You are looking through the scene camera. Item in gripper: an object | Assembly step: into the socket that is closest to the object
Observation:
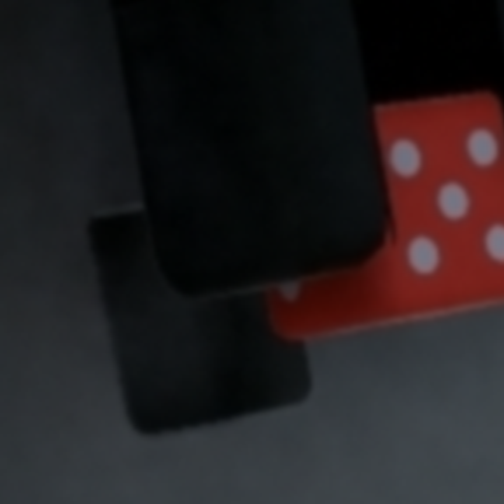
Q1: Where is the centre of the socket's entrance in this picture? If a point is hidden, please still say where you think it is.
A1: [202, 307]

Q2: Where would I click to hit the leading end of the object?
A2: [332, 230]

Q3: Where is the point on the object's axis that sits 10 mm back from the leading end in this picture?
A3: [410, 211]

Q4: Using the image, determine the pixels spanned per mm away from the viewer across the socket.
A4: 10.5

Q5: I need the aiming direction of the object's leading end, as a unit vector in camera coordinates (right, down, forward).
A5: [-0.64, 0.12, 0.76]

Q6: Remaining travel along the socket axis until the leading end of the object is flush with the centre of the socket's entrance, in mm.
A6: 18.8 mm

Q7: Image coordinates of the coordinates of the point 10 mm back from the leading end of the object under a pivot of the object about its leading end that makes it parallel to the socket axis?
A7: [413, 209]

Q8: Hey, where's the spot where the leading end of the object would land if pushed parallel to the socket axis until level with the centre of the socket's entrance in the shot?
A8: [191, 268]

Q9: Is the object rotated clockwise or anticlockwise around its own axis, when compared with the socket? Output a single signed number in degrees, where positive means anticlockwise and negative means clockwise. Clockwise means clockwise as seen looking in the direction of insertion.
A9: -1

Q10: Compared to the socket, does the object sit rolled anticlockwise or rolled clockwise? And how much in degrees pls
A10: 1 deg clockwise

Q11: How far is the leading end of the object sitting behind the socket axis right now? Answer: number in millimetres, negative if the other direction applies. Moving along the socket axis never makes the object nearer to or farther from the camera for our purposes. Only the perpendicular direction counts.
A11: -0.1
